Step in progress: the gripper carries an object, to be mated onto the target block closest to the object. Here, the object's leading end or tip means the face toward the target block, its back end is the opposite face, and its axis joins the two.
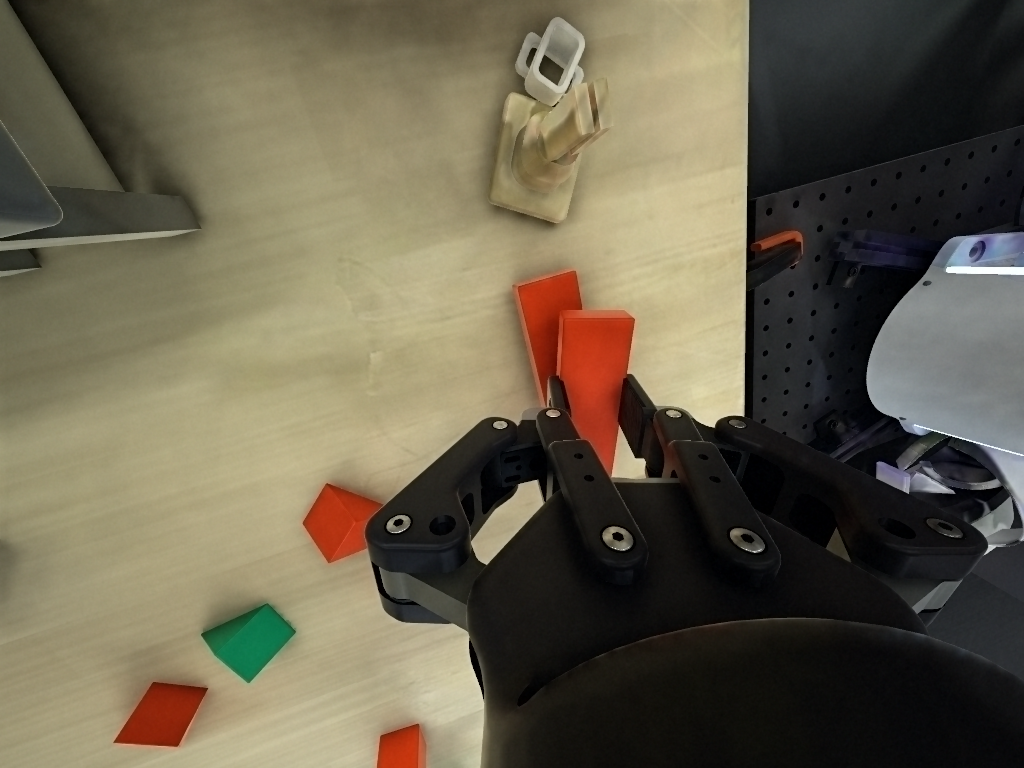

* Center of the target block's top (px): (565,365)
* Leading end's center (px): (584,397)
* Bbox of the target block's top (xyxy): [516, 269, 604, 446]
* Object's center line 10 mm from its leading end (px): (588,407)
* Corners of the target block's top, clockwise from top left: (516,286), (577,269), (604,429), (554,446)
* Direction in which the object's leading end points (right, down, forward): [0.00, -0.44, 0.90]
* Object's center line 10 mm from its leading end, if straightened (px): (592,405)
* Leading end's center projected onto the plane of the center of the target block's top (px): (575,389)
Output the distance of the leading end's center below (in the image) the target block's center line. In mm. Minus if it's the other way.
13.6
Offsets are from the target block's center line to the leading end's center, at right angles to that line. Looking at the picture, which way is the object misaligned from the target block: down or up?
Down
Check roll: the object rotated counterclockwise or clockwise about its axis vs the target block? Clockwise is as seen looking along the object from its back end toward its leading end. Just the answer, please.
Clockwise
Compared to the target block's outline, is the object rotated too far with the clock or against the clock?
with
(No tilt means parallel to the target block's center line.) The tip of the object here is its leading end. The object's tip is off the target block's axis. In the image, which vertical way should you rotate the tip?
Down
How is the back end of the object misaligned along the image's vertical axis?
Tilted down
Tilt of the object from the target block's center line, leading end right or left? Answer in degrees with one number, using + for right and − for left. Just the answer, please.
12
